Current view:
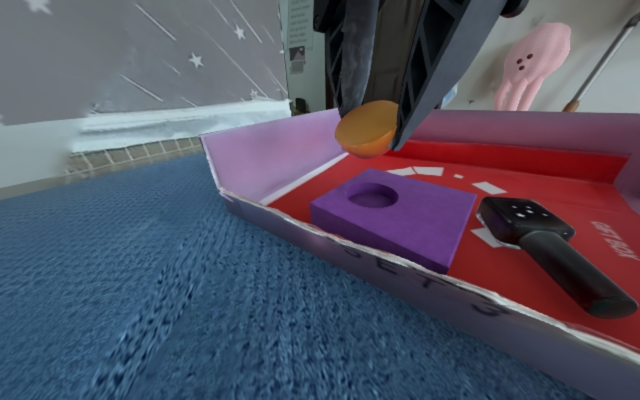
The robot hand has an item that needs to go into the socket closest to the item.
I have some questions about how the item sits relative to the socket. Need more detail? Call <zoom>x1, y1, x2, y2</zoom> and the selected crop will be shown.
<zoom>310, 90, 460, 240</zoom>
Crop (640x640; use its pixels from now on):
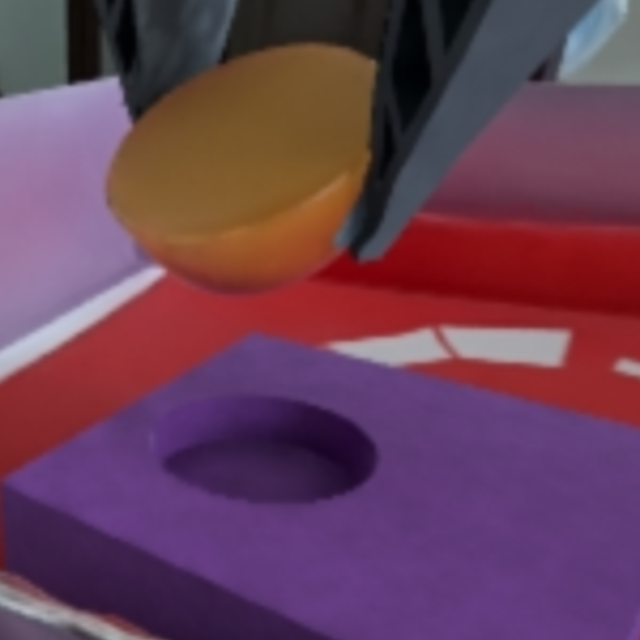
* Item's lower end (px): [264, 226]
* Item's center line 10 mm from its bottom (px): [248, 173]
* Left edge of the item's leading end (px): [168, 244]
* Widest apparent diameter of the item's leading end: 215 px
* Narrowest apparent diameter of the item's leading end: 129 px
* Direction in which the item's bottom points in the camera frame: [0.43, 0.54, 0.73]
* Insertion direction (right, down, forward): [0.04, 0.86, 0.51]

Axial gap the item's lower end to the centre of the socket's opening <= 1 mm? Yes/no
No
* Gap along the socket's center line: 37.4 mm
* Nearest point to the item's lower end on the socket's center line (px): [286, 228]
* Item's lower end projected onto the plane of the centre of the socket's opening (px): [241, 438]

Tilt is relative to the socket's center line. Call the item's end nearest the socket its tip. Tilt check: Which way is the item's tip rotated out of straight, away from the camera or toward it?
The tip is rotated 27° away from the camera.

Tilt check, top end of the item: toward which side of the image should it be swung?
Right

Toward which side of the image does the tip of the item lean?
Right
